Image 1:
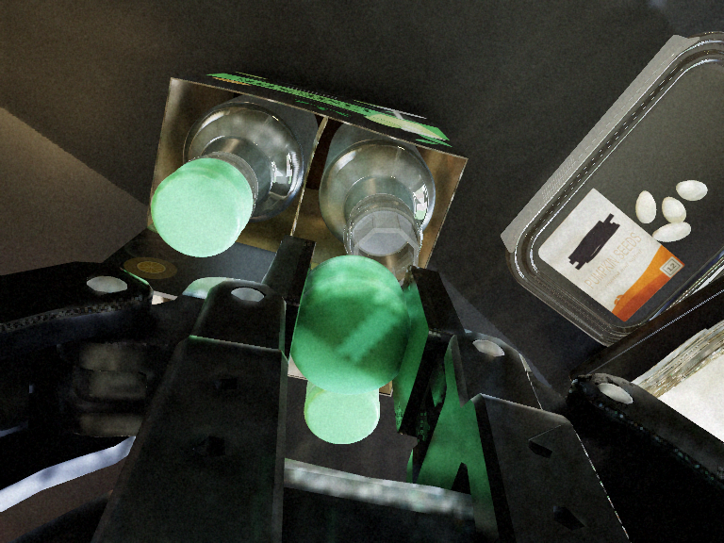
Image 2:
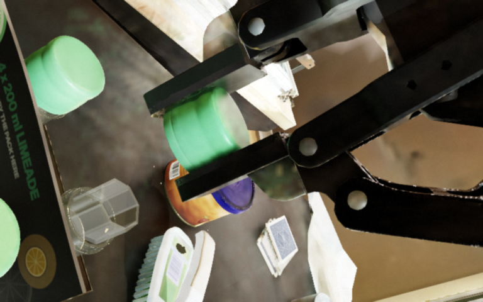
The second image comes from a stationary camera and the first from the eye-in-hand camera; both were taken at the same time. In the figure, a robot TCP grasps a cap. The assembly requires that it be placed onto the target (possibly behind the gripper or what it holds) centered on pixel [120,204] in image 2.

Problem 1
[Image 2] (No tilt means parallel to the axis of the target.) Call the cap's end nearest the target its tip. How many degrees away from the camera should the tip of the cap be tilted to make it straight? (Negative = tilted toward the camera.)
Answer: 4°

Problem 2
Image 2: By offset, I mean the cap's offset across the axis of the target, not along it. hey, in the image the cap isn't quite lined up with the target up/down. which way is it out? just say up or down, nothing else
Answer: up

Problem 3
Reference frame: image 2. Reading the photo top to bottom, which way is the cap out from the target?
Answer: Toward the top

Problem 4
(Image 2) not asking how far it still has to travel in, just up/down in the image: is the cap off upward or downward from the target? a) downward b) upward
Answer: b
